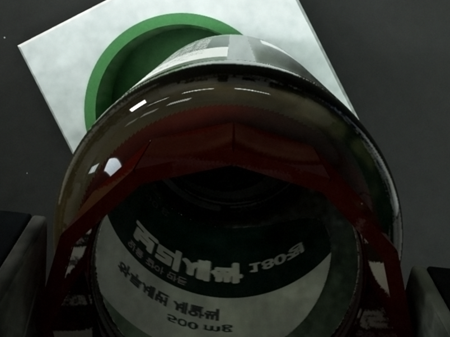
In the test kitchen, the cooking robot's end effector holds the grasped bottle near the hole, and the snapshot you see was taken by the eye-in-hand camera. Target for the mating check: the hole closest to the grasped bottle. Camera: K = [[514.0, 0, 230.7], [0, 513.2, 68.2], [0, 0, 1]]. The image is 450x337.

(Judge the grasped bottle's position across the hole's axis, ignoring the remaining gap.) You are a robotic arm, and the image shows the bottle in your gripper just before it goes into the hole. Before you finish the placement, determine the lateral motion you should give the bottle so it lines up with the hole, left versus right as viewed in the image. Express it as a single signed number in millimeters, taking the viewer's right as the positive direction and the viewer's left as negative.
-19 mm
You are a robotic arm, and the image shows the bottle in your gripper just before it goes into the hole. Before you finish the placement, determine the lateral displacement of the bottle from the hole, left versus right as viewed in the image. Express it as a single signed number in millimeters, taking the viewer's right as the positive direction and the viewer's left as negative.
+19 mm
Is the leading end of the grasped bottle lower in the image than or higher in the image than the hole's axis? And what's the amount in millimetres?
3 mm lower
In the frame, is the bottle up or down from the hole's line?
It's down from the line in the frame.
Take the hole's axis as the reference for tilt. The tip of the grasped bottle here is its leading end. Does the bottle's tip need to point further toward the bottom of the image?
Yes
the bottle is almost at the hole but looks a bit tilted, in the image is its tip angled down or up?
its tip is angled up.
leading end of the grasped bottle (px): (231, 125)
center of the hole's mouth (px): (181, 110)
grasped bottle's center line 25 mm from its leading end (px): (230, 144)
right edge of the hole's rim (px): (268, 111)
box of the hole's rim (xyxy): [95, 24, 267, 196]
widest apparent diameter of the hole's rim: 173 px
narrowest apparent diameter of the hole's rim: 171 px
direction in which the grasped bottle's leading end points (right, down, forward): [0.01, -0.13, 0.99]
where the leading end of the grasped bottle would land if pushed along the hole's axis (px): (232, 120)
